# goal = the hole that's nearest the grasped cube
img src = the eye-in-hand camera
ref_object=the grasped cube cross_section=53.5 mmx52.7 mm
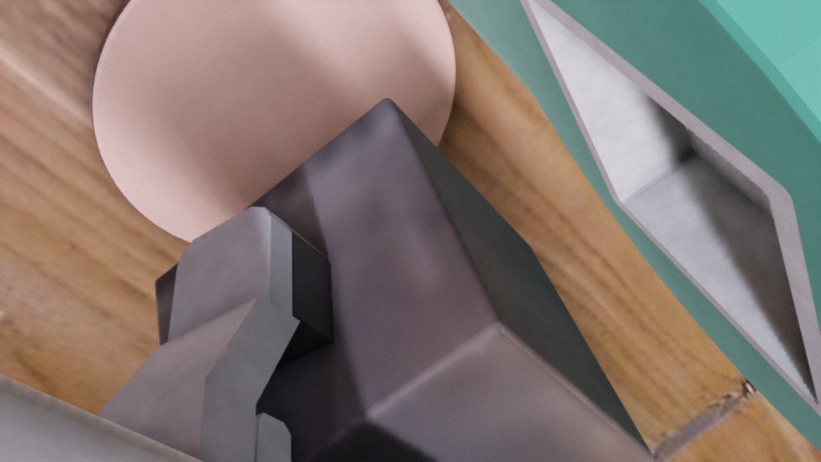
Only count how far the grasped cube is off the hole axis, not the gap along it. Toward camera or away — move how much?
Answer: 3.0 mm toward the camera.
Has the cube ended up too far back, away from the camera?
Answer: Yes
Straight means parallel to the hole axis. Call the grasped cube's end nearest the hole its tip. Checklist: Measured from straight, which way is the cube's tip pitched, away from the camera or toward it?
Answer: The tip is pitched 9° toward the camera.
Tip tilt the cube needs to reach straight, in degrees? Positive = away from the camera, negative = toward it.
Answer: +9°
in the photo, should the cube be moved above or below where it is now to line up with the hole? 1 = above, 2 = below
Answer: 2
